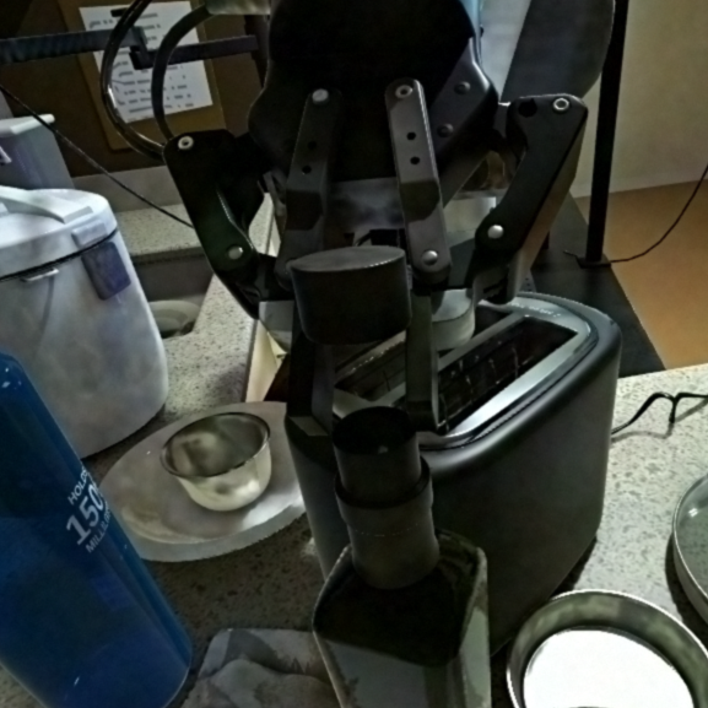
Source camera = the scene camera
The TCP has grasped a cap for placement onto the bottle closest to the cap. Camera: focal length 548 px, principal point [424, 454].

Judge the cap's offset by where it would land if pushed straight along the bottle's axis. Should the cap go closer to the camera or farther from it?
Closer

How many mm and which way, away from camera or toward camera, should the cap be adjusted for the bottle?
12.0 mm toward the camera.

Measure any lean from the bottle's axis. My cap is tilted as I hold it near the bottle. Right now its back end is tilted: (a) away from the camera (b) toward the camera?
a

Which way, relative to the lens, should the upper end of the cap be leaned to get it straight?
Toward the lens

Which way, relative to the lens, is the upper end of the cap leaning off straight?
Away from the lens
